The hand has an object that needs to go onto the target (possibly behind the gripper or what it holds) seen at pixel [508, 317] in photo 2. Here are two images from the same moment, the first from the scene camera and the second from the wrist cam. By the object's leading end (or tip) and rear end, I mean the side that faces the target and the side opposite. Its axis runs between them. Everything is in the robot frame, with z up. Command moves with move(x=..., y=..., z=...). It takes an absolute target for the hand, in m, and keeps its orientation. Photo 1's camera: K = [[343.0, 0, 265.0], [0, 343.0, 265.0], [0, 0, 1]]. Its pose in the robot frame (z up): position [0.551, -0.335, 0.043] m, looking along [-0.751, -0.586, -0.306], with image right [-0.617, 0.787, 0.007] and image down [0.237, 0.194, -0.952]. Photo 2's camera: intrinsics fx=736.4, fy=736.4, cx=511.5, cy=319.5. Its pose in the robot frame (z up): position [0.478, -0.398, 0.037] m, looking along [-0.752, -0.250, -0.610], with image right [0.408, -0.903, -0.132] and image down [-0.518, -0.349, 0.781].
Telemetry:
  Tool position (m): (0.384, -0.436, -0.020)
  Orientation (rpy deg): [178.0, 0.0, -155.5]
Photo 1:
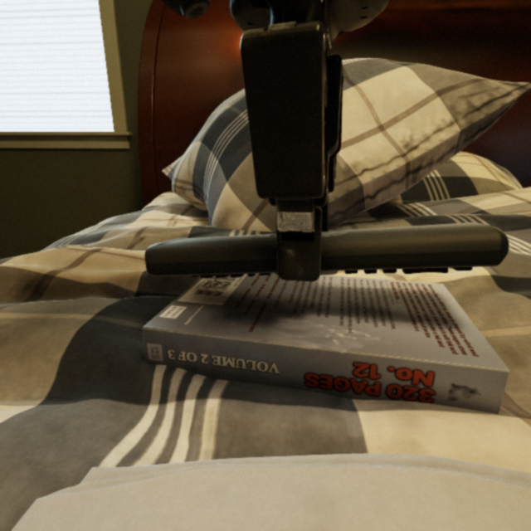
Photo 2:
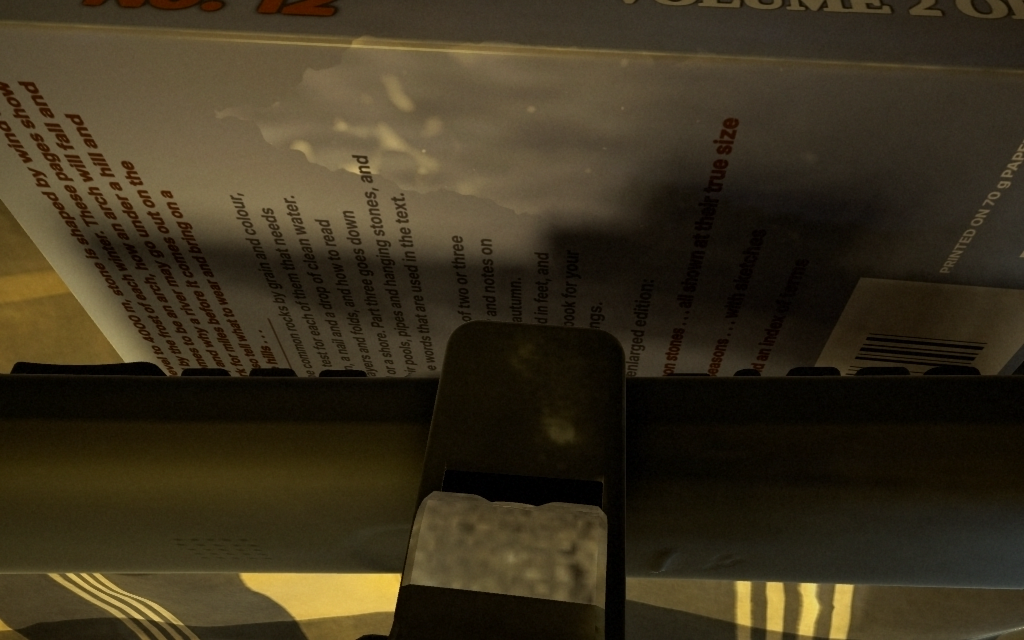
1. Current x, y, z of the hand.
(0.384, -0.436, -0.020)

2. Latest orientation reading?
[178.0, 0.0, -155.5]

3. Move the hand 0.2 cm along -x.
move(x=0.382, y=-0.436, z=-0.020)
